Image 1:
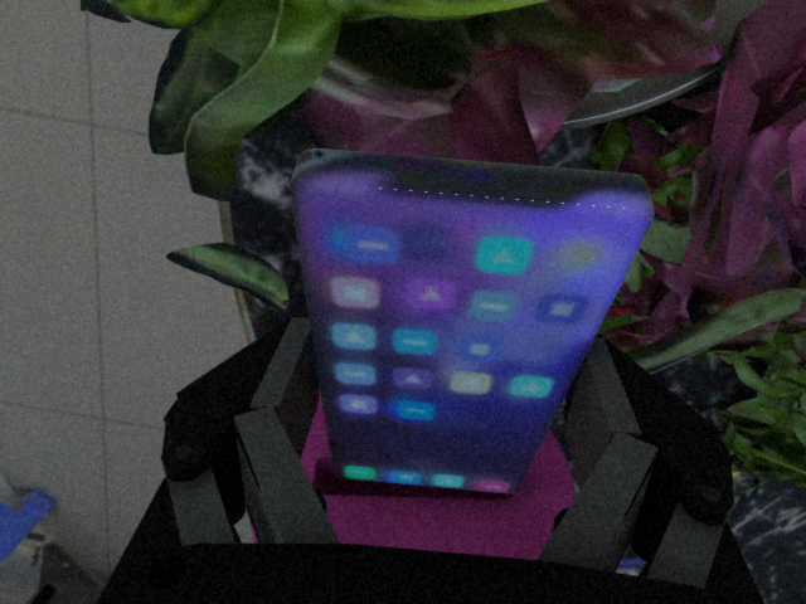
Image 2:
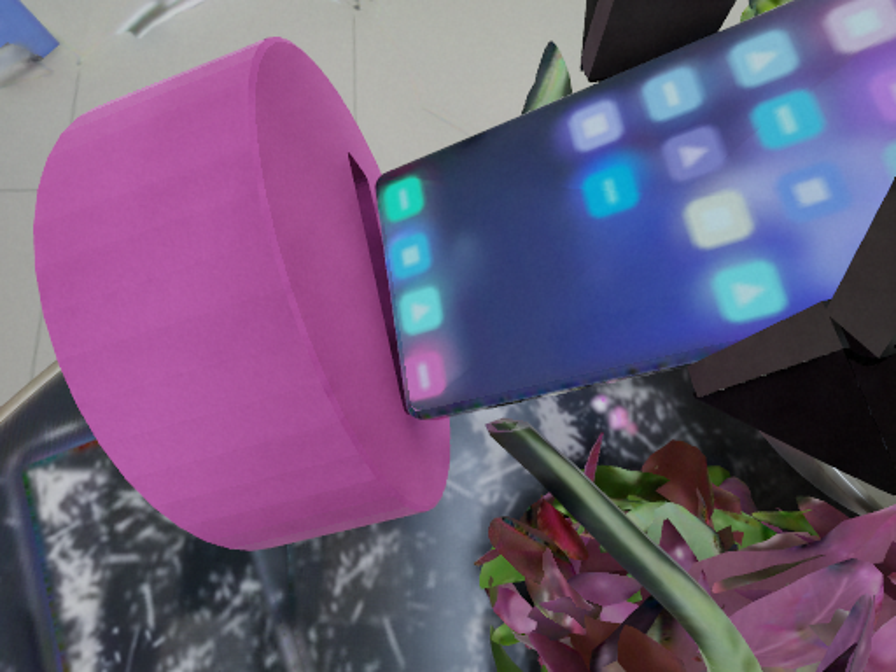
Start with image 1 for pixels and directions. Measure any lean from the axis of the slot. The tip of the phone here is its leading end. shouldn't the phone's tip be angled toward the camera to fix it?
yes
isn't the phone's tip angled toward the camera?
no
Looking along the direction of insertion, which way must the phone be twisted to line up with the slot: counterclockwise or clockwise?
counterclockwise
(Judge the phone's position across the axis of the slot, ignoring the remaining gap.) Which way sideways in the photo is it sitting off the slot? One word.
right
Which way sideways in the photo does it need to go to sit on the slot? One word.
left
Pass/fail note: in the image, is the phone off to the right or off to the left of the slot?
Off to the right
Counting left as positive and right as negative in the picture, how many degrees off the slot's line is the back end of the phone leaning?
-3°
